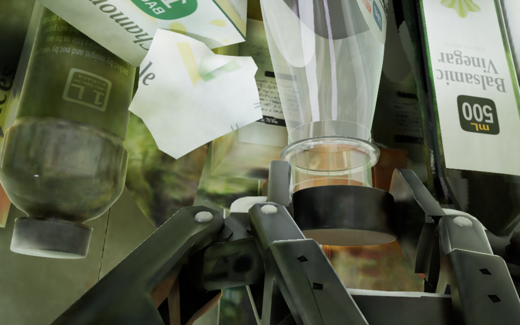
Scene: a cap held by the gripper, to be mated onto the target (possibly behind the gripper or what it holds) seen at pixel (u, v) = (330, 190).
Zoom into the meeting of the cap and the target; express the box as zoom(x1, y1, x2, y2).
zoom(280, 100, 450, 270)
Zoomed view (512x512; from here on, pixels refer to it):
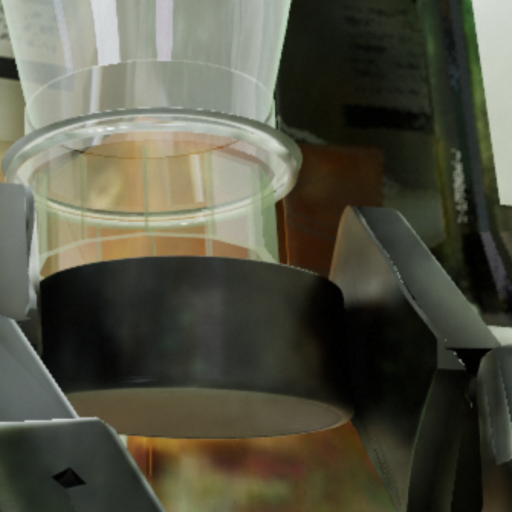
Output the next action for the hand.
Move the cap 4.1 mm to the left and 10.7 mm further from the camera. Then push it straight on.
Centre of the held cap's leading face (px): (183, 294)
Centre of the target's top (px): (151, 271)
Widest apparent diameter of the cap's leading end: 313 px
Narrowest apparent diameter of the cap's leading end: 74 px
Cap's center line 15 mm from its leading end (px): (185, 414)
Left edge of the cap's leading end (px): (31, 294)
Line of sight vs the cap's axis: 76°
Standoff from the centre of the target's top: 6.3 mm
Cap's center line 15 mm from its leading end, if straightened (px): (187, 414)
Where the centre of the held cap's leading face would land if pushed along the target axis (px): (182, 246)
